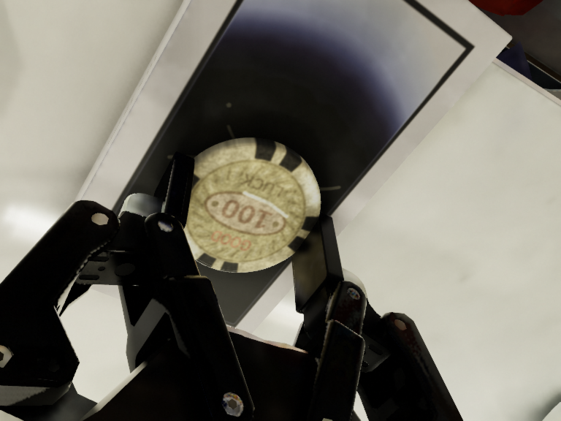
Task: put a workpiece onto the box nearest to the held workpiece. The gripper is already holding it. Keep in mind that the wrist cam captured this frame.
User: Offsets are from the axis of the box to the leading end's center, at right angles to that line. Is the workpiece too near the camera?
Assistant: No

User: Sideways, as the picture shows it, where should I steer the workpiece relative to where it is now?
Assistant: Further right

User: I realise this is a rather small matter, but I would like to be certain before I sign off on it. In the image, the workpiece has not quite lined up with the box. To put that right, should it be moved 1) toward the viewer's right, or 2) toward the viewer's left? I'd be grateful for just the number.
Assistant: 1

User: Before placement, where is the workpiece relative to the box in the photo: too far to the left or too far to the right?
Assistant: It's too far to the left.
